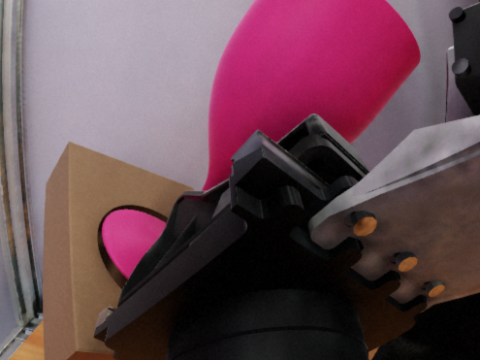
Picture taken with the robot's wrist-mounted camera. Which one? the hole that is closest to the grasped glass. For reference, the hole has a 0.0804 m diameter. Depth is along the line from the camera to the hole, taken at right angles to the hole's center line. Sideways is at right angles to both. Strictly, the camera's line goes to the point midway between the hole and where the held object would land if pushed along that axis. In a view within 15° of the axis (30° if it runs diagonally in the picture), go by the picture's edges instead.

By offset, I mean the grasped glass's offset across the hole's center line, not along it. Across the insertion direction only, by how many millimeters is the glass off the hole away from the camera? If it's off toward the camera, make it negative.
-6.8 mm
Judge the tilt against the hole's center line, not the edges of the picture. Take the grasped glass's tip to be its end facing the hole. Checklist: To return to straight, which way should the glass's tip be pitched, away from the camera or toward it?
The tip should be pitched 9° away from the camera.
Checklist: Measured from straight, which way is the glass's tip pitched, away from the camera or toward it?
The tip is pitched 9° toward the camera.
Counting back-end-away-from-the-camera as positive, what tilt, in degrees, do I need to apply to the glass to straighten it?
-9 degrees
